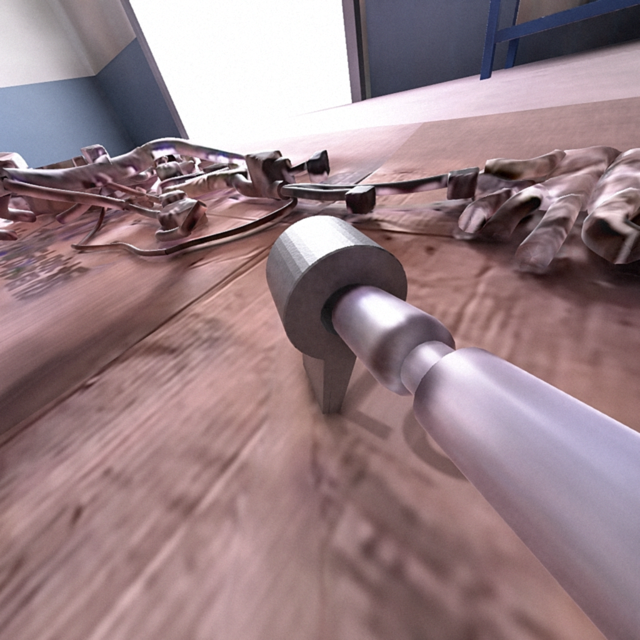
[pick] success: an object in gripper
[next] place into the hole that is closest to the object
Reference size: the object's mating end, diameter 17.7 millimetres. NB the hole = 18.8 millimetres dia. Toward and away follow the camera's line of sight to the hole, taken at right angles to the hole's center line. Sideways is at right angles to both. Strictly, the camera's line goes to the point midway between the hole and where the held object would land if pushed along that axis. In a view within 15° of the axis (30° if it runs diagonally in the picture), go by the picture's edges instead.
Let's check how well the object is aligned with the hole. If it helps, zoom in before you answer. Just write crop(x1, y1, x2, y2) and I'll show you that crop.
crop(270, 290, 620, 640)
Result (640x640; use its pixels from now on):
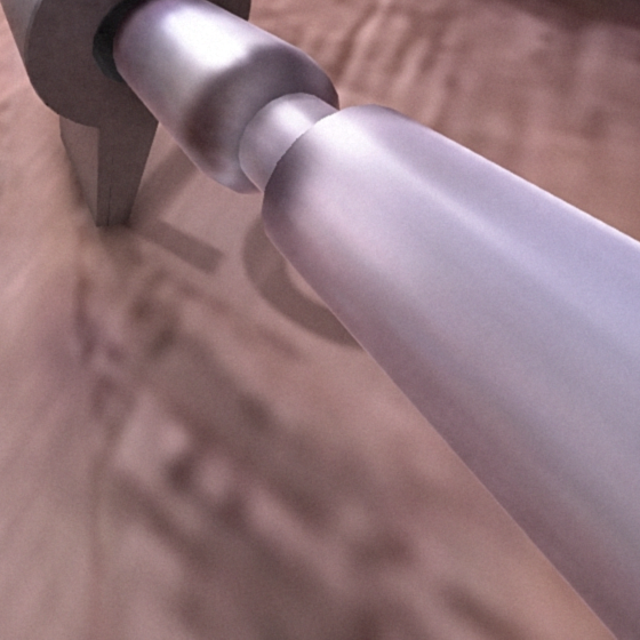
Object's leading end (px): (163, 41)
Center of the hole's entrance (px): (145, 38)
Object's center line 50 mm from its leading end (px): (446, 273)
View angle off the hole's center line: 42 deg
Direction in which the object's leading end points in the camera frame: [-0.26, -0.35, 0.90]
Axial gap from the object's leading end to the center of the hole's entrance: 3.3 mm
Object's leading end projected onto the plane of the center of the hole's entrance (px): (154, 30)
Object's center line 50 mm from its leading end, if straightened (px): (421, 362)
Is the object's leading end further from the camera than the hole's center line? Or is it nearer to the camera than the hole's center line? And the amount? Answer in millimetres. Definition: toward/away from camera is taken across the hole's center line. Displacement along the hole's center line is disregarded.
Nearer, 0.1 mm
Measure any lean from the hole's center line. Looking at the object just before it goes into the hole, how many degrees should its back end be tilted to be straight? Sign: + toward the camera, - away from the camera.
-14°
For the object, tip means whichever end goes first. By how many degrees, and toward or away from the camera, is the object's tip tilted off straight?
14 degrees, away from the camera.
